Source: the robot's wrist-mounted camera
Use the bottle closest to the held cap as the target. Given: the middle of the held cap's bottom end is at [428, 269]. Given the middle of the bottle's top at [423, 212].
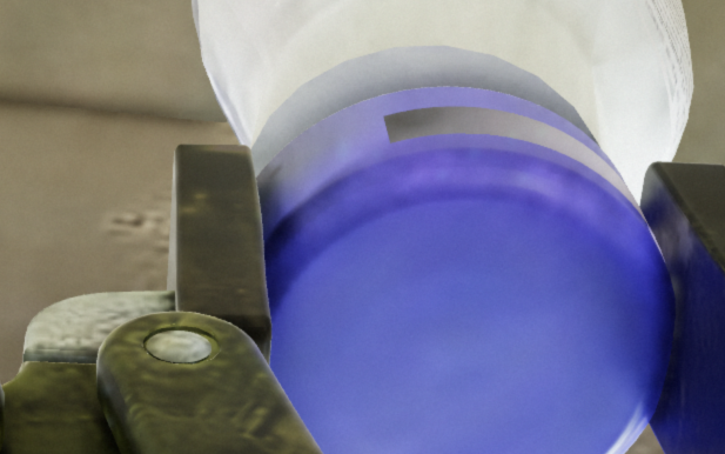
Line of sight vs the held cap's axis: 30 degrees
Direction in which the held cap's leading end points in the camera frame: [0.04, -0.45, 0.89]
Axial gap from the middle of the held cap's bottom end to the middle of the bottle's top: 5.9 mm
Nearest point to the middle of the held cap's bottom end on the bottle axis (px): [422, 241]
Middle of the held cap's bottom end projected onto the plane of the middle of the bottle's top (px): [430, 239]

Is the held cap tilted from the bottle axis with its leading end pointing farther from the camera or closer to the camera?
Farther

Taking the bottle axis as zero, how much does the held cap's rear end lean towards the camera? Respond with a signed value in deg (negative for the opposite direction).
2

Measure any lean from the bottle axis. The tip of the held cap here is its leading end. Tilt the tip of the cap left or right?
Right

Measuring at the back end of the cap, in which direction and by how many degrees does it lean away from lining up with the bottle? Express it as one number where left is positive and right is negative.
-9°

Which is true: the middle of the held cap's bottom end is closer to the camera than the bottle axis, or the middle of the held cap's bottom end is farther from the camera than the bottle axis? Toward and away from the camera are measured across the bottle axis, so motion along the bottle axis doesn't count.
Farther

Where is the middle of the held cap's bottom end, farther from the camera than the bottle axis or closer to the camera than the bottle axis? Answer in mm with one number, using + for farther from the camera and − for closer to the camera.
3.0

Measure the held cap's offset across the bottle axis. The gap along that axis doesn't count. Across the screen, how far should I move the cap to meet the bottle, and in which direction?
0.8 mm to the left

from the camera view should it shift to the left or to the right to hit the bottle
to the left
